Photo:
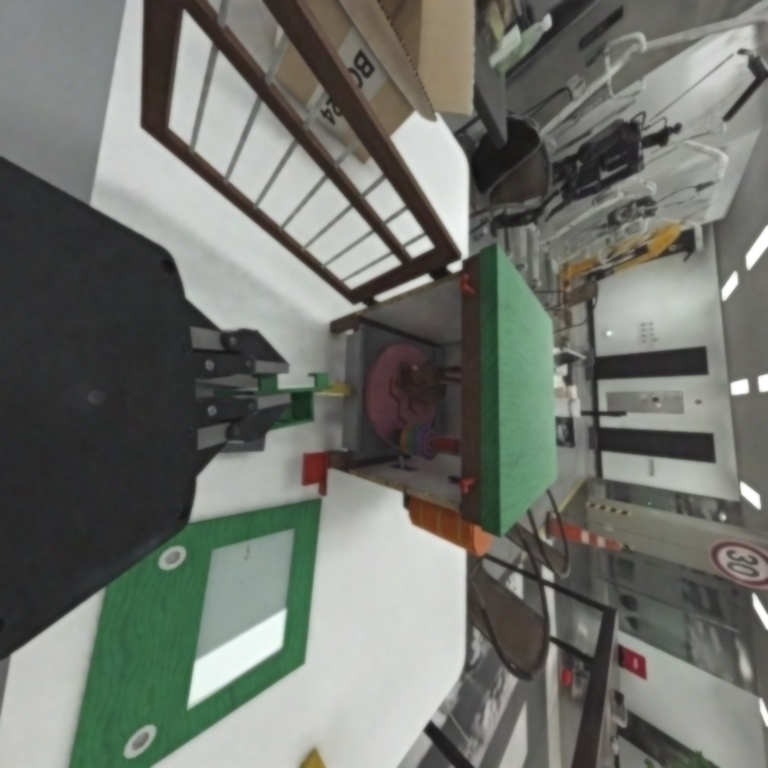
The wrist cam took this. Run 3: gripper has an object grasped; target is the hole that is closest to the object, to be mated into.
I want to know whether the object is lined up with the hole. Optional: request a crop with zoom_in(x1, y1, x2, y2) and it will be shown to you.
zoom_in(110, 290, 370, 550)
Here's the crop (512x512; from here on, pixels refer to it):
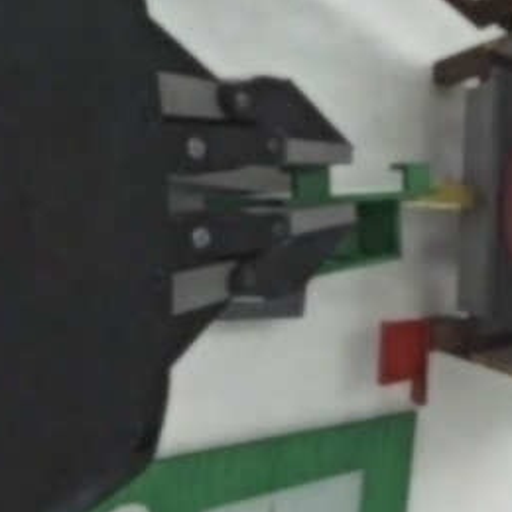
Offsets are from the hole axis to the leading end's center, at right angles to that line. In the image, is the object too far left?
No
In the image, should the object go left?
Yes
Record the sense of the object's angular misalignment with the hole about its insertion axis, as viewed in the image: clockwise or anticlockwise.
anticlockwise
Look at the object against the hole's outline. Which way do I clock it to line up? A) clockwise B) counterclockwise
A
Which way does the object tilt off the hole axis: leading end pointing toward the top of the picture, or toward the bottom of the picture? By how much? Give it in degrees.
1° up
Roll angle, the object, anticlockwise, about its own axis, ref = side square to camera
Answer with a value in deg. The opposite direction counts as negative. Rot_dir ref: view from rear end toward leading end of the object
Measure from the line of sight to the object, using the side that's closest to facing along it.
11
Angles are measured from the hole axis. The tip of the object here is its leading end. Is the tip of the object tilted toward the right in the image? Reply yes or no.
no
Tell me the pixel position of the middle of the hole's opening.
(189, 227)
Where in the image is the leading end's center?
(291, 229)
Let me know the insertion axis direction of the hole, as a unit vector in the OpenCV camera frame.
[-0.71, 0.04, 0.71]
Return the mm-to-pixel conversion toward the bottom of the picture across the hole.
2.4
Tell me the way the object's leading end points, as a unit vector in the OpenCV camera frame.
[-0.83, 0.01, 0.55]
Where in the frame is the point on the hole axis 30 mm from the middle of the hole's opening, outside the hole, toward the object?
(206, 228)
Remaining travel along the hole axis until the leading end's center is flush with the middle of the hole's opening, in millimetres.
Unclear when looking along the axis: about 20 to 46 mm. A look from the side would settle it.
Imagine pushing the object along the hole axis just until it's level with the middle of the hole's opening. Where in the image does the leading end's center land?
(270, 228)
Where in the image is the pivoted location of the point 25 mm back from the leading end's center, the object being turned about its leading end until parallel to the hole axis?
(314, 231)
